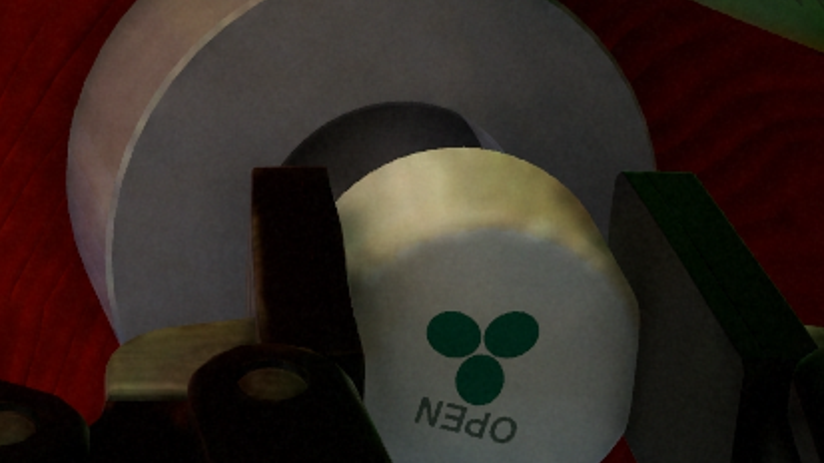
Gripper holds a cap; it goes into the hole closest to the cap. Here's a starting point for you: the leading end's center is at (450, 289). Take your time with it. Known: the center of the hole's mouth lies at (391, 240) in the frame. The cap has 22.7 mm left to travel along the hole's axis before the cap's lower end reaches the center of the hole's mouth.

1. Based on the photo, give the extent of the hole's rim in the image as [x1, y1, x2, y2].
[253, 101, 526, 374]

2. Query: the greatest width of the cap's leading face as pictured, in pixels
312 px

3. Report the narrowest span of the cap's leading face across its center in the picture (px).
281 px

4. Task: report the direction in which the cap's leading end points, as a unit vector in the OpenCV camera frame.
[-0.01, -0.30, 0.95]

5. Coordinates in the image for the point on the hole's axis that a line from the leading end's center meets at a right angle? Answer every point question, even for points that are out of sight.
(464, 314)

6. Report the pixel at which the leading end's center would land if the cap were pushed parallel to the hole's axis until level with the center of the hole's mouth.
(379, 217)

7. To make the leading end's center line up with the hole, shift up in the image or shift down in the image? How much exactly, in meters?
down, 0.003 m

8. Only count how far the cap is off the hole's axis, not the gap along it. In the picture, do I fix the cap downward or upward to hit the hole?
Fix it downward in the picture.

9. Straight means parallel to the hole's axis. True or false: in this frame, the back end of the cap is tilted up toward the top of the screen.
False

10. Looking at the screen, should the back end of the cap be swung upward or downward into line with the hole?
upward

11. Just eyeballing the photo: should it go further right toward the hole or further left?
It should go further right.

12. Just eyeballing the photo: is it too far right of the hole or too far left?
It's too far left.
